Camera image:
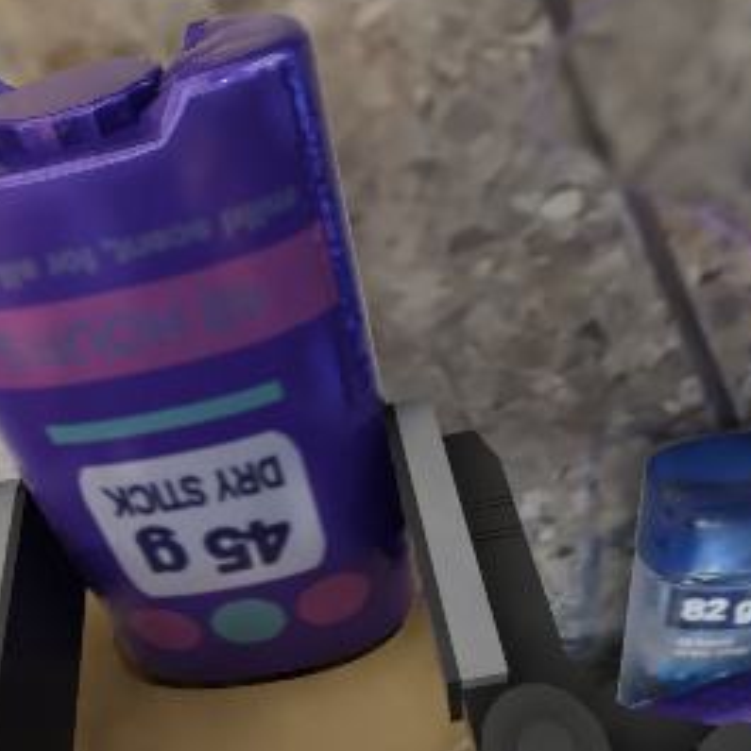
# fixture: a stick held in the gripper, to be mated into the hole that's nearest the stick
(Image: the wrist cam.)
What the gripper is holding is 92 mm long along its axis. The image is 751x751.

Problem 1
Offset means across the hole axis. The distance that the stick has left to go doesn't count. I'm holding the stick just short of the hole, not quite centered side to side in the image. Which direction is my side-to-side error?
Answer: Rightward.

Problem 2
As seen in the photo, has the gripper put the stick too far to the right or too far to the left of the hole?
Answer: It has put it too far to the right.

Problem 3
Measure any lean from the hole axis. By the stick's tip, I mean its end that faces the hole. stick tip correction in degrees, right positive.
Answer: -4

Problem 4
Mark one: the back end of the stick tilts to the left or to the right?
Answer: left

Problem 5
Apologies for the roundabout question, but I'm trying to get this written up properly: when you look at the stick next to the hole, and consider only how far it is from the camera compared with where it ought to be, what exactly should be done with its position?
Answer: Move it farther from the camera

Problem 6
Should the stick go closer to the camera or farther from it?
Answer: Farther

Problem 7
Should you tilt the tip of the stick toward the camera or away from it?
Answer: toward
